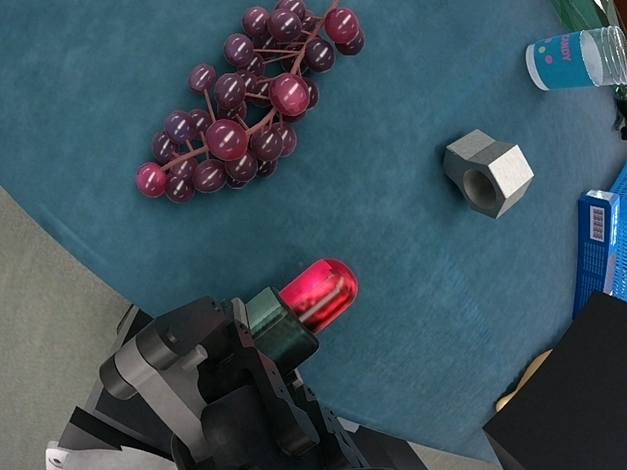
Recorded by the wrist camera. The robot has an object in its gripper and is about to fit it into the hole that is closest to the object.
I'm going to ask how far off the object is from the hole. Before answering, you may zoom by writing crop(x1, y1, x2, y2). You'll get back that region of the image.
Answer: crop(210, 40, 580, 410)
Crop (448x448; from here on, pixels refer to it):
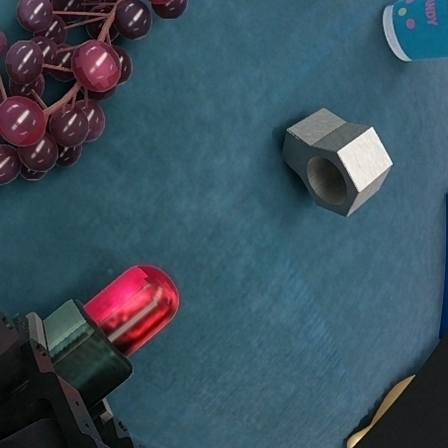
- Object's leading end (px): (168, 278)
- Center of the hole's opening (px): (326, 181)
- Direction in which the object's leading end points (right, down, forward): [0.76, -0.63, 0.16]
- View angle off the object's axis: 80°
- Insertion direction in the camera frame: [0.85, -0.51, 0.14]
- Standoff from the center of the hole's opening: 111.1 mm
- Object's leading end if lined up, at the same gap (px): (171, 288)
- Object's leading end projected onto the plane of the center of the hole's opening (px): (328, 169)
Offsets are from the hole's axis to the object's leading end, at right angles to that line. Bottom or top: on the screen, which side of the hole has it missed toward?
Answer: top
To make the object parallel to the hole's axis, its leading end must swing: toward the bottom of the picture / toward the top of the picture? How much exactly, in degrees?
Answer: Down, 8°
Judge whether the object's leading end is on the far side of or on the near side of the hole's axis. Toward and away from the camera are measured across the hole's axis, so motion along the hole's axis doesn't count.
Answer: Near side
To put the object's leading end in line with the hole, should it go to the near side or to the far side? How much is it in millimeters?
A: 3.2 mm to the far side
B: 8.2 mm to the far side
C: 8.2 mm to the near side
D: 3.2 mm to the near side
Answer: B
